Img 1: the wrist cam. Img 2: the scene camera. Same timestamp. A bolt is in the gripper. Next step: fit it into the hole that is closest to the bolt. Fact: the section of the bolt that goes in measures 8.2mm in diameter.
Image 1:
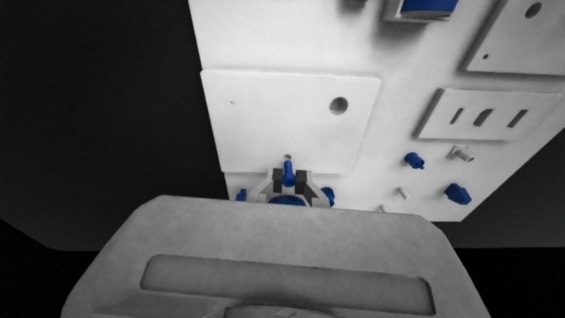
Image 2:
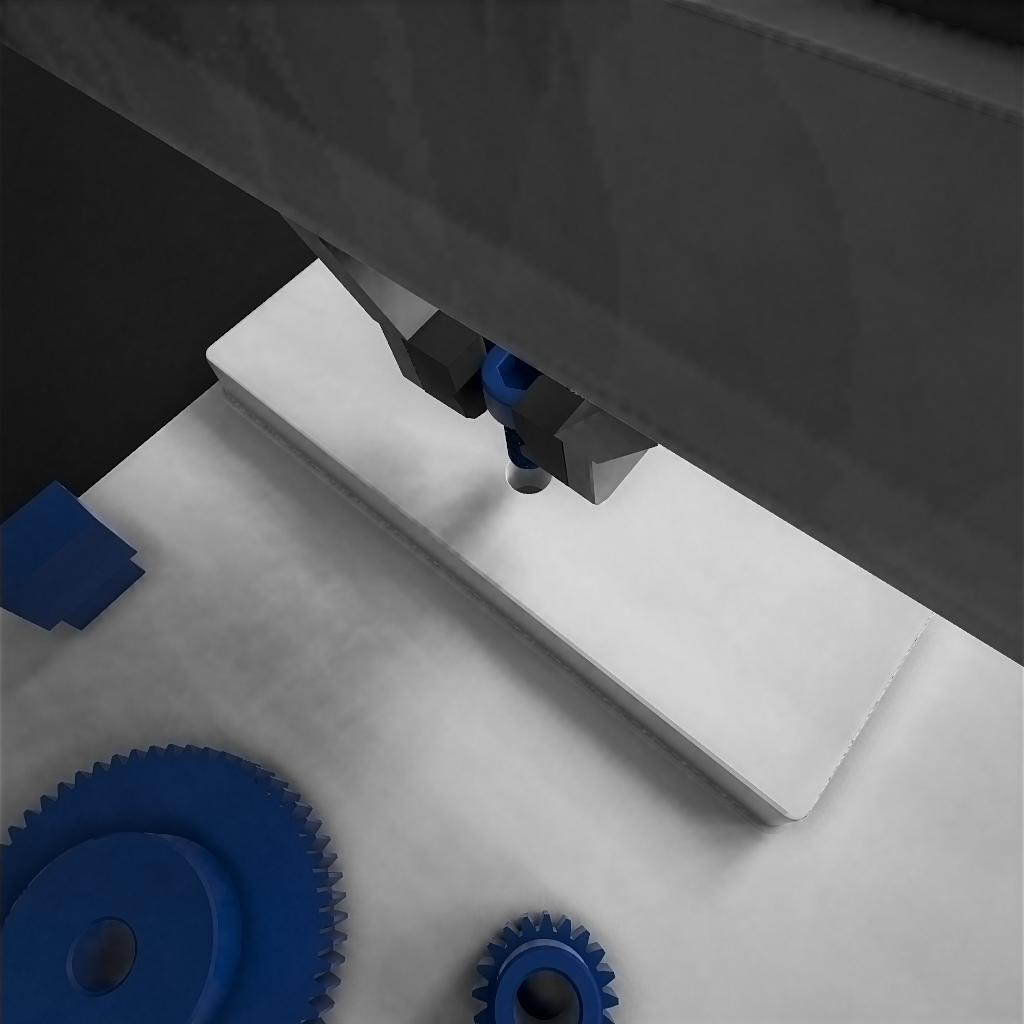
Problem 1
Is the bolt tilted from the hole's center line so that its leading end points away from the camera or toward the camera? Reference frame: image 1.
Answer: Toward
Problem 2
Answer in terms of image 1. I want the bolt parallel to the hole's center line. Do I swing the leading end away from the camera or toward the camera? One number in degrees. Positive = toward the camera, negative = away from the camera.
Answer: -4
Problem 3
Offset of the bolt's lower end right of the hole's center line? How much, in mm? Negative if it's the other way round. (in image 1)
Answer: 0
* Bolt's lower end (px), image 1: x=287, y=163
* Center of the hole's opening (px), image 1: x=287, y=158
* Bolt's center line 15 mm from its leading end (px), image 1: x=288, y=173
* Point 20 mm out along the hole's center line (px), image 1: x=287, y=169
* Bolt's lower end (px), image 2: x=529, y=451
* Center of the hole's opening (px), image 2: x=528, y=473
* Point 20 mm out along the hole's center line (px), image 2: x=528, y=419
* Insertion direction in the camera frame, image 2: [0.02, 0.43, 0.90]
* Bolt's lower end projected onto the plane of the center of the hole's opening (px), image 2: x=529, y=474
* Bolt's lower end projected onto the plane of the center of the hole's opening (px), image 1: x=287, y=158
